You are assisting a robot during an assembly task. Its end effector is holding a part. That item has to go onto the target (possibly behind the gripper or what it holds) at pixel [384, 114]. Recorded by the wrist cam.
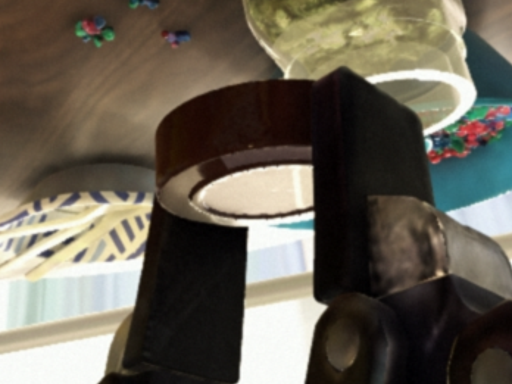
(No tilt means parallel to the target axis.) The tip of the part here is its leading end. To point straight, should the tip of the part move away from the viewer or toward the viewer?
toward

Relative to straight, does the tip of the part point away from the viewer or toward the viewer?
away

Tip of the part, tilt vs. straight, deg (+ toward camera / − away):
-2°

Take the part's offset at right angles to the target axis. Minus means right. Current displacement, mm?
24.2 mm

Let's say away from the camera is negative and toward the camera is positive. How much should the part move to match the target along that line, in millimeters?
-6.2 mm
